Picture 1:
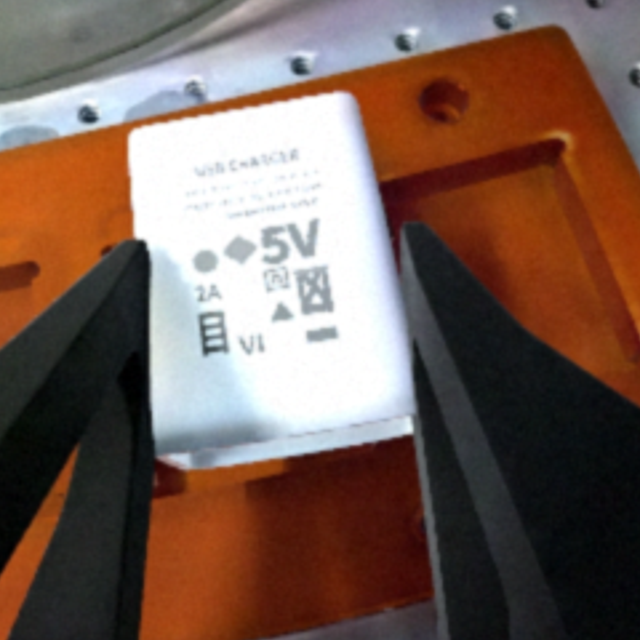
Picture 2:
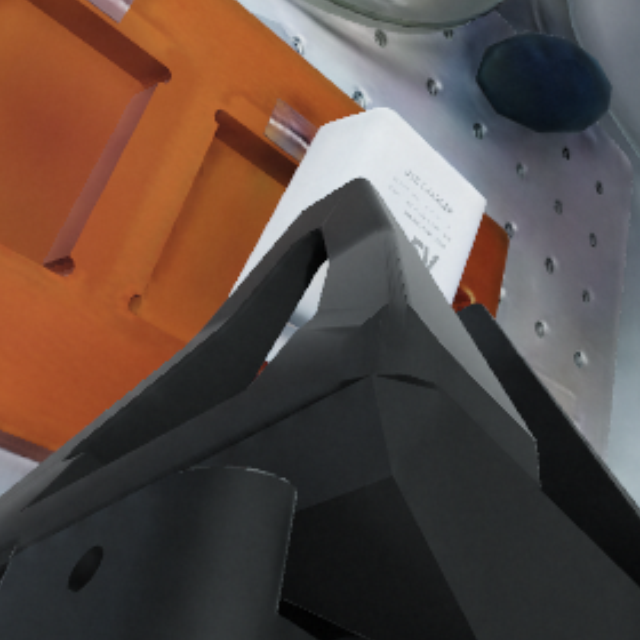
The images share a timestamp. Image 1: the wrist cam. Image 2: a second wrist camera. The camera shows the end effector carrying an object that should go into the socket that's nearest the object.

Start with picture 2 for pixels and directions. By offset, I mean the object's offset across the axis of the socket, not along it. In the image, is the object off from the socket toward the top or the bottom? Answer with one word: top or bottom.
bottom
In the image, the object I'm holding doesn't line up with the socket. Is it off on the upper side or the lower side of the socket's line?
lower
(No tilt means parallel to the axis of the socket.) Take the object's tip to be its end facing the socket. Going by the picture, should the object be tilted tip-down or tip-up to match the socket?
tip-down
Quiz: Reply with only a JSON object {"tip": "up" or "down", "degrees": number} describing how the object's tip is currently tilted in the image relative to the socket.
{"tip": "up", "degrees": 3}
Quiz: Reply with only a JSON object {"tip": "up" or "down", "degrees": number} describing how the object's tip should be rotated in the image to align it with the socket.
{"tip": "down", "degrees": 3}
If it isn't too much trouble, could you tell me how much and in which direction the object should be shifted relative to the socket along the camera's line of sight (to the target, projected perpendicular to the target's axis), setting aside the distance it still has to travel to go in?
6.6 mm toward the camera
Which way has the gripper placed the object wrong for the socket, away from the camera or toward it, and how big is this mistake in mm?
Away from the camera, 6.6 mm.
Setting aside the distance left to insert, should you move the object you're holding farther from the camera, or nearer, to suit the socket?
Nearer
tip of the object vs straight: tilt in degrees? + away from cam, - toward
+6°
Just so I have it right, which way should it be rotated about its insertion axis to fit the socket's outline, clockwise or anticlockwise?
Anticlockwise
